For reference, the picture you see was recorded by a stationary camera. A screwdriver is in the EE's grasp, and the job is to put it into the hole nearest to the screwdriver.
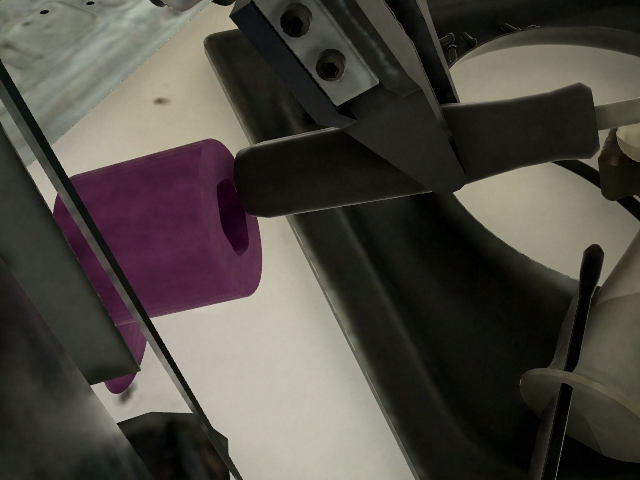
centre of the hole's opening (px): (233, 216)
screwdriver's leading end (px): (243, 183)
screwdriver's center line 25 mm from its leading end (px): (341, 165)
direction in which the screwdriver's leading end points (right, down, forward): [-0.93, 0.14, 0.33]
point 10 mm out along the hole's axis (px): (273, 207)
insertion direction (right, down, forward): [-0.95, 0.22, 0.22]
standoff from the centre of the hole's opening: 0.3 cm
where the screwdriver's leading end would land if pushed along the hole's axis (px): (232, 186)
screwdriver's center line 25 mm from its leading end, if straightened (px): (343, 158)
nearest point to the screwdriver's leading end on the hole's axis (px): (244, 214)
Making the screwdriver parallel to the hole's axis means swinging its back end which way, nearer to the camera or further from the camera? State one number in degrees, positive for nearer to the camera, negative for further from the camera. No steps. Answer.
-7.1
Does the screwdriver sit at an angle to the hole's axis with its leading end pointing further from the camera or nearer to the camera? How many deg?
7.1° further
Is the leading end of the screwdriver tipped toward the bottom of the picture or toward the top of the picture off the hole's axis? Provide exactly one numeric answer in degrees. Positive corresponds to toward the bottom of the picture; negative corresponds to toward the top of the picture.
-3.7
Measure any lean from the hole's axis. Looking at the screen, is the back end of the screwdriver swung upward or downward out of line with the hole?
downward
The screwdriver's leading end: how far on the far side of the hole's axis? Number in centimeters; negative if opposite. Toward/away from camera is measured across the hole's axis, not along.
0.5
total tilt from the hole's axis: 8.0°
